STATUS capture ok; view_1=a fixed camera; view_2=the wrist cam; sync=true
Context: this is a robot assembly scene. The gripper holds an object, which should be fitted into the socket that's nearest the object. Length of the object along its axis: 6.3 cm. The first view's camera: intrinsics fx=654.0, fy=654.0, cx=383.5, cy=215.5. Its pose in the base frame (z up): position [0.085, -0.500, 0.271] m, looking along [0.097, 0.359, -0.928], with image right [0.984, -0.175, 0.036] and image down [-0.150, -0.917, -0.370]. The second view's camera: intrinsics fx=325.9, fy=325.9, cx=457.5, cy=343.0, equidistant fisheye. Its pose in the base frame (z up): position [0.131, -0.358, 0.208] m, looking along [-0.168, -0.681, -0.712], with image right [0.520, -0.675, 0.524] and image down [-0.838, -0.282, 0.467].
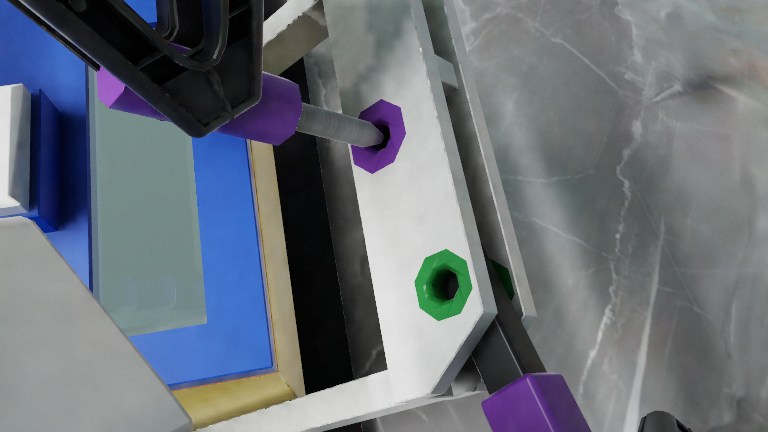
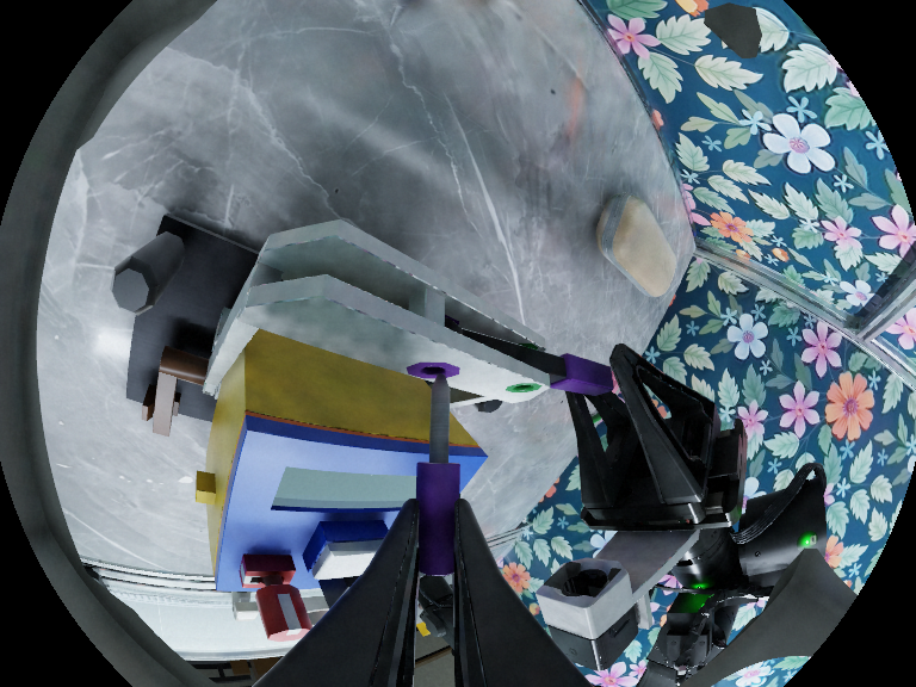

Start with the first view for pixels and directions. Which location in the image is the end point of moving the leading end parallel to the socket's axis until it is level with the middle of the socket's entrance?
(383, 139)

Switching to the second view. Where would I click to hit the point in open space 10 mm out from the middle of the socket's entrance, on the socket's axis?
(432, 401)

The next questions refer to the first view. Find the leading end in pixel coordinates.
(380, 138)

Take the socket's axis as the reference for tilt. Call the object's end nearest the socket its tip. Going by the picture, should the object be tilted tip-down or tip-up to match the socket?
tip-down

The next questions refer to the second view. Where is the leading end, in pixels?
(441, 374)

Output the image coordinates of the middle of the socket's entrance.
(433, 371)

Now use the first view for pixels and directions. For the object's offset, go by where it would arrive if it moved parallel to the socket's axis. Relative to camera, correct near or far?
Far

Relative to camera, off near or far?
Near

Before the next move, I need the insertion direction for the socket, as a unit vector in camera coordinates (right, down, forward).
[0.66, 0.16, 0.73]

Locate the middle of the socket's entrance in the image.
(376, 136)

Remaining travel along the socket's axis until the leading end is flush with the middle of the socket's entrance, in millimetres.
1.1 mm

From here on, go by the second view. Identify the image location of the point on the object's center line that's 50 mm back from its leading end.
(437, 530)

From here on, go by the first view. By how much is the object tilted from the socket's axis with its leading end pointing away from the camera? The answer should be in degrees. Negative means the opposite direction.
-2

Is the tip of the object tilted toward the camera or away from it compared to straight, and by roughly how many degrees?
Toward the camera, 2°

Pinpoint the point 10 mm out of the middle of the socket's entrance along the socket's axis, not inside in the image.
(347, 125)

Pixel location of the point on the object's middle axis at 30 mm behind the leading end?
(275, 110)

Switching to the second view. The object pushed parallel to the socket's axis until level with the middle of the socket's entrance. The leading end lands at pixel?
(441, 371)

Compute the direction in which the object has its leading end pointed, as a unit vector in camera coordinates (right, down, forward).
[0.02, -0.94, 0.33]
